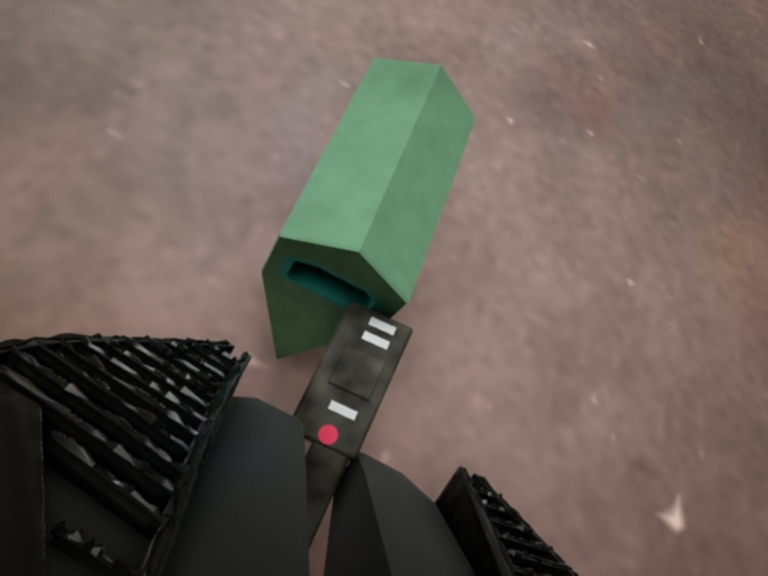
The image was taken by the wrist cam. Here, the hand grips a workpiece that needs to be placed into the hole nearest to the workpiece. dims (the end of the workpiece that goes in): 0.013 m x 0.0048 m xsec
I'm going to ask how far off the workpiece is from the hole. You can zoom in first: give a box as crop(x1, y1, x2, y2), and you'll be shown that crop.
crop(220, 200, 520, 500)
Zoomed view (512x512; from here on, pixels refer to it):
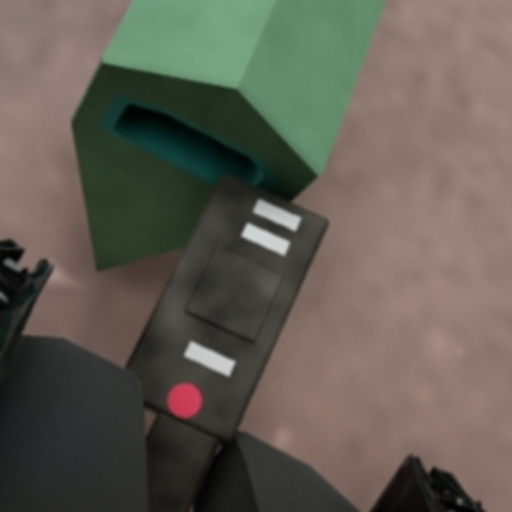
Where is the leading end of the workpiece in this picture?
[275, 200]
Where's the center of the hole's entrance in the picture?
[190, 149]
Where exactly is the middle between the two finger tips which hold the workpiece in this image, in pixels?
[169, 443]
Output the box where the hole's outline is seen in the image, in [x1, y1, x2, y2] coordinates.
[114, 104, 264, 195]
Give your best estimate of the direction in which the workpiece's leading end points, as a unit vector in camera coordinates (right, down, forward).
[0.40, -0.83, 0.38]
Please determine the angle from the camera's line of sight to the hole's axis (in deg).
60°
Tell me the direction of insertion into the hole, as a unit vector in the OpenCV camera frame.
[0.31, -0.79, 0.52]
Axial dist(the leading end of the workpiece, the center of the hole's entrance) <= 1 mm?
Yes
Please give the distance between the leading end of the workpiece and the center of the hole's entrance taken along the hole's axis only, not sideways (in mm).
0.7 mm
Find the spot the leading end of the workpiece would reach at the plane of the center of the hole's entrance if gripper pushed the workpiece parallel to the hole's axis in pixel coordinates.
[277, 194]
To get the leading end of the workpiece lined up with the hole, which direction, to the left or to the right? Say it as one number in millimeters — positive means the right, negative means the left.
-10.7
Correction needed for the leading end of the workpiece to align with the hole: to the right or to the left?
Left
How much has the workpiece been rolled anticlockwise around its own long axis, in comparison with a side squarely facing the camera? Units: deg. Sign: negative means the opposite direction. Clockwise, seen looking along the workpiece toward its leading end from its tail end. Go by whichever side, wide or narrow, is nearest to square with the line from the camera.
3
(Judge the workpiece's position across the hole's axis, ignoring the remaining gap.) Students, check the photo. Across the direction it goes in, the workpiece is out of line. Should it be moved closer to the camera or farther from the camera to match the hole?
Closer
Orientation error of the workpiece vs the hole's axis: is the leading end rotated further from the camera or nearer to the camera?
Nearer
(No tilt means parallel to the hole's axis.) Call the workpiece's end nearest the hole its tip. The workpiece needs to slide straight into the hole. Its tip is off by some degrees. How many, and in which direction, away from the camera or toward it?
9 degrees, toward the camera.
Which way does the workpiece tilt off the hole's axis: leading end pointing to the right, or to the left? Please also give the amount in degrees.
Right, 3°
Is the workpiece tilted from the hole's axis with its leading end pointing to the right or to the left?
Right
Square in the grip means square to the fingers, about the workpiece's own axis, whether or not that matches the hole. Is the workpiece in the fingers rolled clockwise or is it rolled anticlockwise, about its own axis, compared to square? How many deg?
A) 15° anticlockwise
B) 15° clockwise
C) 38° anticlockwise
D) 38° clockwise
A
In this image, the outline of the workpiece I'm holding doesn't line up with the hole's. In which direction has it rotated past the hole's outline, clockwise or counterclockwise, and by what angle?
Counterclockwise, 14°.
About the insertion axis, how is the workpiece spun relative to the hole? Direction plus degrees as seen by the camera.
CCW 14°
